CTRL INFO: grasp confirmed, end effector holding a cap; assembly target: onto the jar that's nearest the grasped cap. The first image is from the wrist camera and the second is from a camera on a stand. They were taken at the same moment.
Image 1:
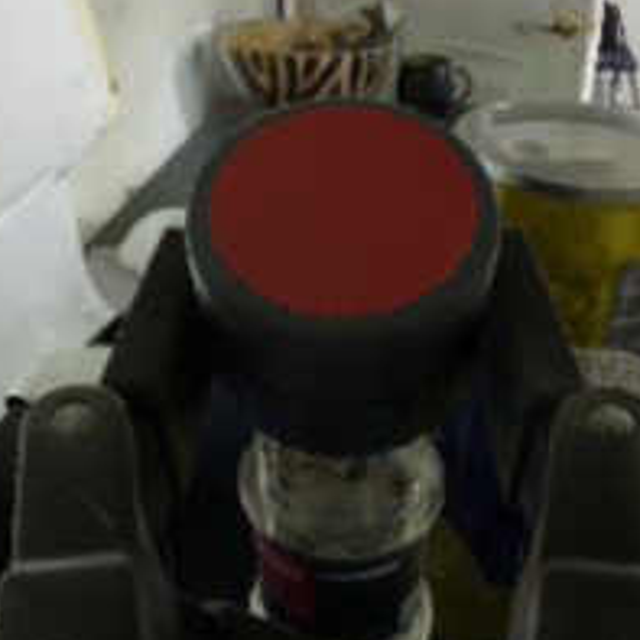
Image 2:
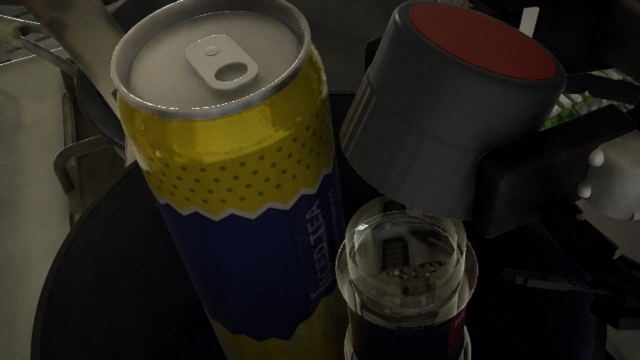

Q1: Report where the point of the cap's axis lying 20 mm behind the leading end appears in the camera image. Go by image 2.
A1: [456, 92]

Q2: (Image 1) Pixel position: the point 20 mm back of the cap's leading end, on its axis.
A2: [342, 261]

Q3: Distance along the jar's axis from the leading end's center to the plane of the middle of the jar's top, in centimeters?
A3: 2.64 cm

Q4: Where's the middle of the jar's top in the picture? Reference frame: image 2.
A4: [405, 236]

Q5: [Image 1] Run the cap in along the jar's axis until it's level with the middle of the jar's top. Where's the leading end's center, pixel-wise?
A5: [343, 448]

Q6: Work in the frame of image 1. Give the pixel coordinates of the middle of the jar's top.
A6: [342, 427]

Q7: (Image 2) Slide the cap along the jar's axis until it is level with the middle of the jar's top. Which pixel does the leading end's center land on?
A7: [422, 227]

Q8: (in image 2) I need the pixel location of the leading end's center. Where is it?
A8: [423, 161]

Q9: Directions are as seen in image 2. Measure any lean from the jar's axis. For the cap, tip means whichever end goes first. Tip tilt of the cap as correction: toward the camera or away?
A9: As correction, the tip should be tilted 13.9° away from the camera.

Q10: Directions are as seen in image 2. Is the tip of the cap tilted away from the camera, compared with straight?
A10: No

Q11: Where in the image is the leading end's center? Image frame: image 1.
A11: [344, 332]

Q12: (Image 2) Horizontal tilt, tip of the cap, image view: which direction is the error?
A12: Left

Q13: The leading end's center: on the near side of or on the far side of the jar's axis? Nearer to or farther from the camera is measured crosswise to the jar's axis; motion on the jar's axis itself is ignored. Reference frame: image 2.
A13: Far side

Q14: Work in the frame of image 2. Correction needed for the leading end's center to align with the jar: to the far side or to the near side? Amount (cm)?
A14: 0.32 cm to the near side
